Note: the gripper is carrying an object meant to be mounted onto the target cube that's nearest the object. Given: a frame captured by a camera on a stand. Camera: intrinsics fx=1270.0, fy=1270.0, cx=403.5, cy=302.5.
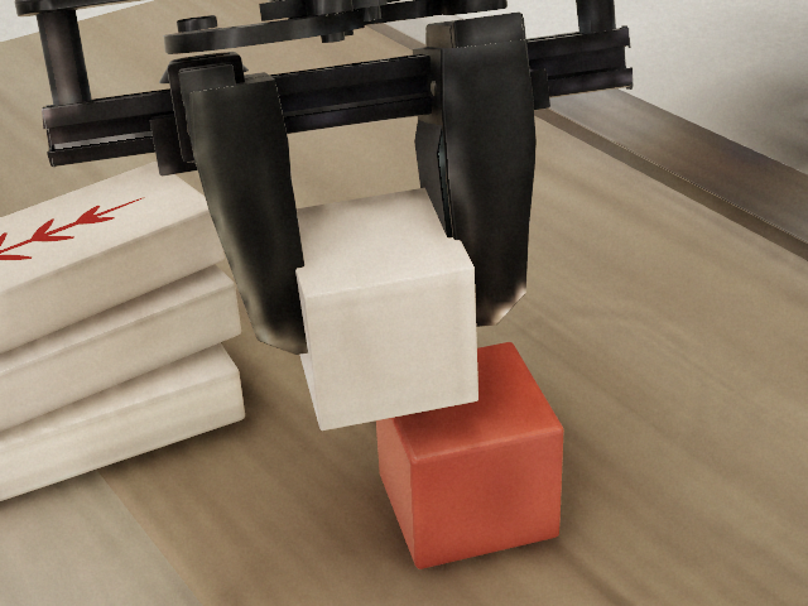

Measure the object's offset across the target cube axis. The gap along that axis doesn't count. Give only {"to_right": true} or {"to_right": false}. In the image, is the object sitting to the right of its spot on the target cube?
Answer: {"to_right": false}
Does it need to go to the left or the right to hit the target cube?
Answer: right
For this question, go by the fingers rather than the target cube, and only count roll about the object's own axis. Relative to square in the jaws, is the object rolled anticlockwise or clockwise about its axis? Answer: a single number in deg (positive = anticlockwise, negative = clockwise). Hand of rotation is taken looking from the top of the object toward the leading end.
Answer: 1
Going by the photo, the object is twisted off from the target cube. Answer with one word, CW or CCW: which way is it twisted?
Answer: CW
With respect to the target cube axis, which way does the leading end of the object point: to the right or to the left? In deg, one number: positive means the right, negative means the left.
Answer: 1
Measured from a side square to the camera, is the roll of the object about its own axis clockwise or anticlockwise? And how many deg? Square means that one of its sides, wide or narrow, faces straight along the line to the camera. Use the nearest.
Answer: anticlockwise, 9 deg
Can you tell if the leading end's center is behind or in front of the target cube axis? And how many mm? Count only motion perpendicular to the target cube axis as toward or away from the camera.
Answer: in front, 0.5 mm
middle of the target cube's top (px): (465, 396)
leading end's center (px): (383, 369)
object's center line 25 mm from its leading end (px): (373, 254)
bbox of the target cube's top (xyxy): [370, 338, 566, 461]
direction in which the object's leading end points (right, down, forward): [0.06, 0.82, 0.57]
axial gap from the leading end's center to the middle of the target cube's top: 7.6 mm
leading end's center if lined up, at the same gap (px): (464, 364)
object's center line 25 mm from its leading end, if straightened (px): (376, 254)
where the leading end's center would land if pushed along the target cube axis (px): (385, 401)
